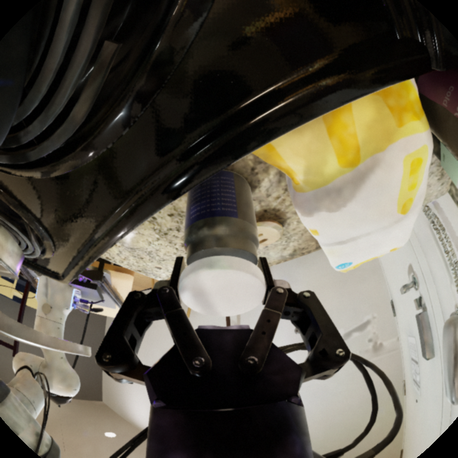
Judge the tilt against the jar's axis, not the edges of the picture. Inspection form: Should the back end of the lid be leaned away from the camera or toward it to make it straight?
The back end should be leaned 18° away from the camera.
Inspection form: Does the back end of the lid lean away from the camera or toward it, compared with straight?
The back end leans 18° toward the camera.
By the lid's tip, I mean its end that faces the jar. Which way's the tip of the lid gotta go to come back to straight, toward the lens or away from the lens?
Toward
